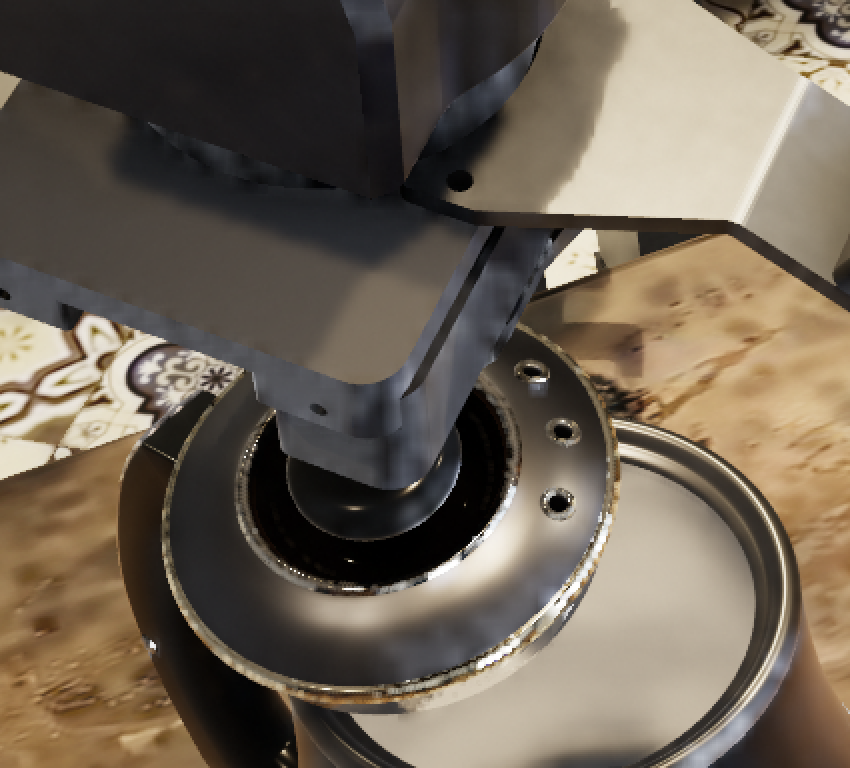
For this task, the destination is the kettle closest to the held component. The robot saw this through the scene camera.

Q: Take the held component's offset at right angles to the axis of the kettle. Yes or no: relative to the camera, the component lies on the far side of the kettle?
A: Yes

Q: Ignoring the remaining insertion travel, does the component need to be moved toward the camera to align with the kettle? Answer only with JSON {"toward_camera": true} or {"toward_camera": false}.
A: {"toward_camera": true}

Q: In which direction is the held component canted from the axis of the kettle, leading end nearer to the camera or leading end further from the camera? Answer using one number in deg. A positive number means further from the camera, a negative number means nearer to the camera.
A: 8.5

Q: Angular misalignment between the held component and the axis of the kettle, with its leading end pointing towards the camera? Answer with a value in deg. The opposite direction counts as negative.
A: -8.5
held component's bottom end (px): (407,537)
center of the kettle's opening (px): (535,595)
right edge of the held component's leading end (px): (602,482)
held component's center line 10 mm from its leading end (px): (393,506)
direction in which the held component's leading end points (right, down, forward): [0.21, 0.58, 0.79]
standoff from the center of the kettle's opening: 12.2 mm
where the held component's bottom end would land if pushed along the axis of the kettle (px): (418,583)
